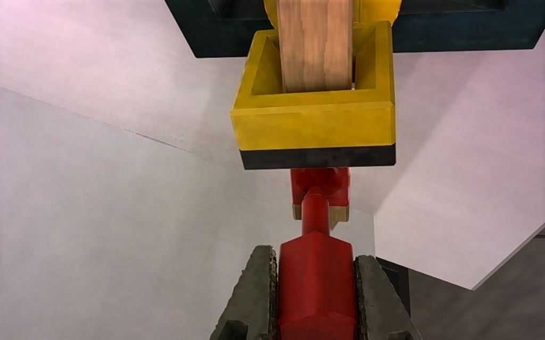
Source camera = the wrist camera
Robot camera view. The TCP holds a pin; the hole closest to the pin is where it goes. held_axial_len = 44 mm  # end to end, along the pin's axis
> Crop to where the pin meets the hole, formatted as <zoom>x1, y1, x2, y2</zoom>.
<zoom>240, 130, 400, 290</zoom>
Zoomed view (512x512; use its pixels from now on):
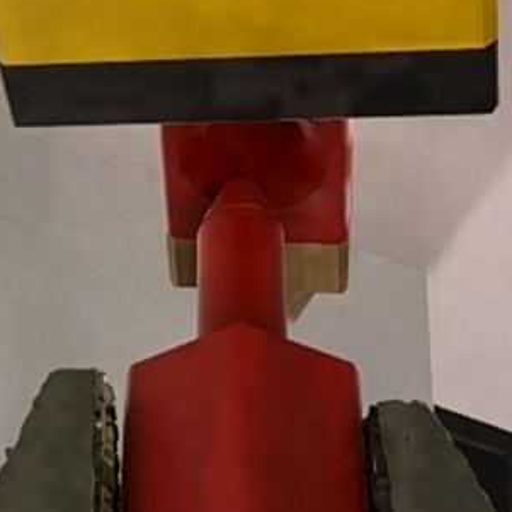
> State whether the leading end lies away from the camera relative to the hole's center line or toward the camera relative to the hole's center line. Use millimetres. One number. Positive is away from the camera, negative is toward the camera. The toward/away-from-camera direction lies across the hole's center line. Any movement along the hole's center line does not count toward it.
2.0
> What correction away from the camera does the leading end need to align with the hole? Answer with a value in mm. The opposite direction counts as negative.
-2.0
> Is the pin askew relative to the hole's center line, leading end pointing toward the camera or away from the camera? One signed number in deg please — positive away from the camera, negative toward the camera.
-0.5
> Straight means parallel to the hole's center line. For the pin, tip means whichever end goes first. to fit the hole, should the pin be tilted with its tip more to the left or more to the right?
right
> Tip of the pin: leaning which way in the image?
Left
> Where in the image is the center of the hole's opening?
(253, 157)
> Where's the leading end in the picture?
(240, 191)
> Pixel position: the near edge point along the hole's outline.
(258, 105)
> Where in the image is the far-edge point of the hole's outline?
(247, 206)
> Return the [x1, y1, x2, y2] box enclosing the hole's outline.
[184, 106, 321, 206]
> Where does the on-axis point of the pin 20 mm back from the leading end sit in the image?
(242, 377)
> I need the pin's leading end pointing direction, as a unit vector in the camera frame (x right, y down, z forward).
[0.05, -0.68, 0.73]
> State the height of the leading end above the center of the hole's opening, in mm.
2.2
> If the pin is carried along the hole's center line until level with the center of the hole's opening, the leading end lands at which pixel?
(242, 173)
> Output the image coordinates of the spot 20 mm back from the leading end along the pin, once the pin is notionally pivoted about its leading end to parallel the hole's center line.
(220, 374)
